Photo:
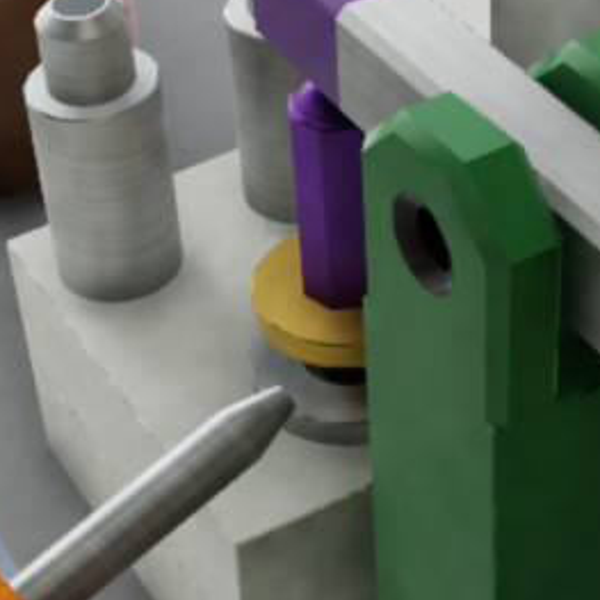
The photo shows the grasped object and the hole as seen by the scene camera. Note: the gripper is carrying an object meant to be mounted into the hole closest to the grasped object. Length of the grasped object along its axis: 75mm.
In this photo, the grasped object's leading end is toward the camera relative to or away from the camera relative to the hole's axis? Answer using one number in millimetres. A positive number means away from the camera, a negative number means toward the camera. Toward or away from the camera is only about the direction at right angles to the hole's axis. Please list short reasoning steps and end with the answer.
Leading end at (285, 397), hole at (422, 243)
Gap along the axis ≈ 16.5 mm
Pushed straight in, it lands at (434, 333)
Its miss has a component of 24.1 px away from the camera
Scale that way ≈ 4.23 px/mm
Offset = 24.1 / 4.23 = 5.7 mm
=> 5.7
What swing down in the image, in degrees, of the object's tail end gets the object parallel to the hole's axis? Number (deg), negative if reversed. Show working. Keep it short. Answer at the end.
Leading end at (285, 397)
20 mm back along its center line: (127, 526)
If it were straight, that would be at (95, 478)
The difference has a component of 56.3 px down in the image
At about 10.82 px/mm, that's 56.3 / 10.82 = 5.2 mm
Its tail end leans asin(5.2 / 20) = 15° that way, so its leading end points up in the image
=> -15
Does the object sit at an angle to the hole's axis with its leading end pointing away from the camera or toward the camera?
Away
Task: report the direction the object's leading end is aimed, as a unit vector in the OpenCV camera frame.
[0.77, -0.59, 0.25]
